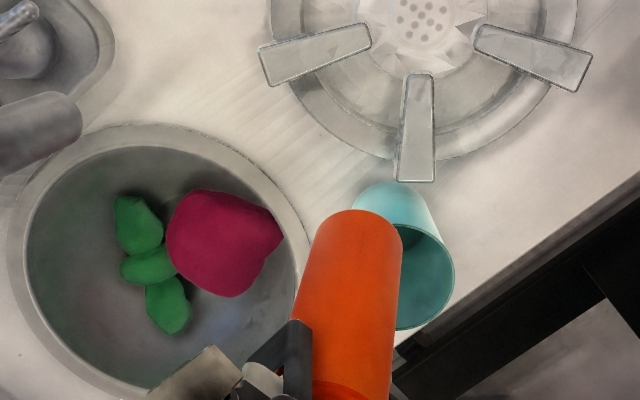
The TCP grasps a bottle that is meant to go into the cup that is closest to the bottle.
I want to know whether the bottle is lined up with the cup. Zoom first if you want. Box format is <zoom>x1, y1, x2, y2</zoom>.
<zoom>160, 40, 520, 400</zoom>
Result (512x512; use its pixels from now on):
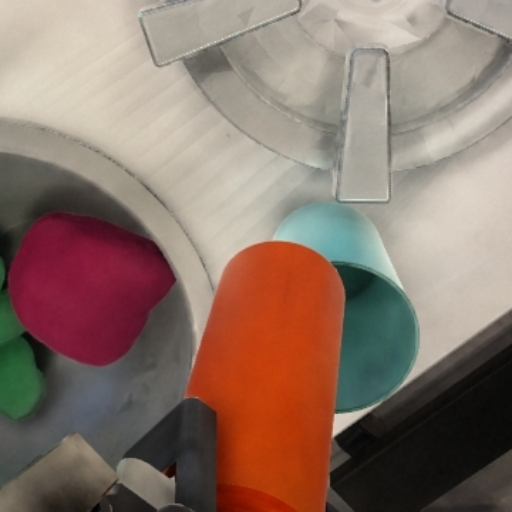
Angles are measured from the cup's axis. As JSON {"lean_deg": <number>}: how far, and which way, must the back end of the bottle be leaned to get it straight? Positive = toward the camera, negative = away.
{"lean_deg": 13.2}
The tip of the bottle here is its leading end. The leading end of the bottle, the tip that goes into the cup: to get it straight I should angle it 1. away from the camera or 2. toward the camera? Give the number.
1
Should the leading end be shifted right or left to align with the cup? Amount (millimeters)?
Right, 13.6 mm
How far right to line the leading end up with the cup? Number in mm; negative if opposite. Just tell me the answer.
13.6
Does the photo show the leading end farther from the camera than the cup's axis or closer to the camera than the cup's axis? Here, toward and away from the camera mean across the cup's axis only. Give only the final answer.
Closer
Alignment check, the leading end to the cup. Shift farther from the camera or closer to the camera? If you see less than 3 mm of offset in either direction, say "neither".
Farther
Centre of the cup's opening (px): (334, 340)
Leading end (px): (282, 290)
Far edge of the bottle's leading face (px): (287, 339)
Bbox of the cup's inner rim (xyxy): [254, 266, 415, 410]
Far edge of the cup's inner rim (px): (337, 410)
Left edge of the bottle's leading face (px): (220, 288)
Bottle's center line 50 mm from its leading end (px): (255, 425)
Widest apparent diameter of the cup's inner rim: 161 px
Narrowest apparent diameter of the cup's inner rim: 144 px
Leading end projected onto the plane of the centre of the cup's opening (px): (282, 282)
